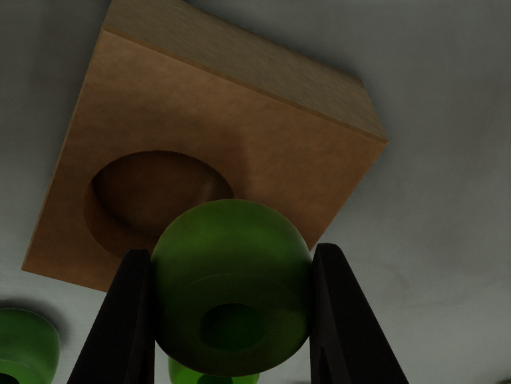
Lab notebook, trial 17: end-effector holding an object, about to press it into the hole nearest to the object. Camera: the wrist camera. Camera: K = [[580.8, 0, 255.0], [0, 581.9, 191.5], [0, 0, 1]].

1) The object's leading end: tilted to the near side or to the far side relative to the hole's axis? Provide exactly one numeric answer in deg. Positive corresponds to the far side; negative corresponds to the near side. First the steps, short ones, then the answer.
Leading end at (230,253)
10 mm back along its center line: (231,291)
If it were straight, that would be at (232,294)
The difference has a component of 3.0 px to the near side
At about 4.11 px/mm, that's 3.0 / 4.11 = 0.7 mm
Its back end leans asin(0.7 / 10) = 4° that way, so its leading end points to the far side
So: 4
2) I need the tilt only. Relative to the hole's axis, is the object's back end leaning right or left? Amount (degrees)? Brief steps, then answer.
Leading end at (230,253)
10 mm back along its center line: (231,291)
If it were straight, that would be at (232,294)
The difference has a component of 1.2 px left
At about 5.92 px/mm, that's 1.2 / 5.92 = 0.2 mm
Its back end leans asin(0.2 / 10) = 1° that way, so its leading end points right
So: Left, 1 degree
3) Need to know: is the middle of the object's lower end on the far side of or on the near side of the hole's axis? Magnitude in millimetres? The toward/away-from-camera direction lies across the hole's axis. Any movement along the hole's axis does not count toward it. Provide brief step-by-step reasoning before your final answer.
Leading end at (230,253), hole at (161,214)
Gap along the axis ≈ 17.0 mm
Pushed straight in, it lands at (228,196)
Its miss has a component of 20.0 px to the near side
Scale that way ≈ 3.77 px/mm
Offset = 20.0 / 3.77 = 5.3 mm
So: Near side, 5.3 mm
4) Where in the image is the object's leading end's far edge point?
(226,305)
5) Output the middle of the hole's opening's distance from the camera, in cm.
12.3 cm
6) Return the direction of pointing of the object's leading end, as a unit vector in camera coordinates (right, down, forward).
[-0.05, -0.55, 0.84]
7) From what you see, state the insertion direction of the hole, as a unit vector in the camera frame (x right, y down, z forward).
[-0.06, -0.61, 0.79]
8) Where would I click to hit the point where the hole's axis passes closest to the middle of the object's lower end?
(155,272)
